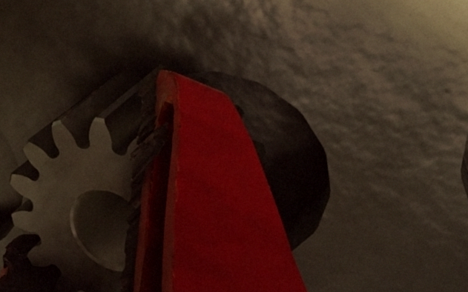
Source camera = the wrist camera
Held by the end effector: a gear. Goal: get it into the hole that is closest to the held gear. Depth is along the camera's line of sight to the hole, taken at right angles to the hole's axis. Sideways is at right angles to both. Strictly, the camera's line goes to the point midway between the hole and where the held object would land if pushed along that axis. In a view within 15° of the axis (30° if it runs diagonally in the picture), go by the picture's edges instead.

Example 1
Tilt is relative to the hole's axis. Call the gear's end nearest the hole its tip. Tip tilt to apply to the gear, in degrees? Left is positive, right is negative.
+7°

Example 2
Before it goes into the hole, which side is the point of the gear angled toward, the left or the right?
It's angled toward the right.

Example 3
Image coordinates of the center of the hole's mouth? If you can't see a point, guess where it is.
(219, 172)

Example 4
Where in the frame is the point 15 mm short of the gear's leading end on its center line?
(136, 200)

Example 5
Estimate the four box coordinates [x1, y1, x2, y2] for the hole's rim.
[118, 73, 330, 265]

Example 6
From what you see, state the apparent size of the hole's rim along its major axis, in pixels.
220

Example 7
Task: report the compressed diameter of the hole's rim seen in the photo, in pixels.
182

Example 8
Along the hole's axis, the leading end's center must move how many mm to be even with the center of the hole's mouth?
4.1 mm

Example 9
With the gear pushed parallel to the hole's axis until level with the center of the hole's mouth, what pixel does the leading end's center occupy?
(177, 151)

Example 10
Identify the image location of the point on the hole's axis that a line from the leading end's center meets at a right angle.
(214, 183)
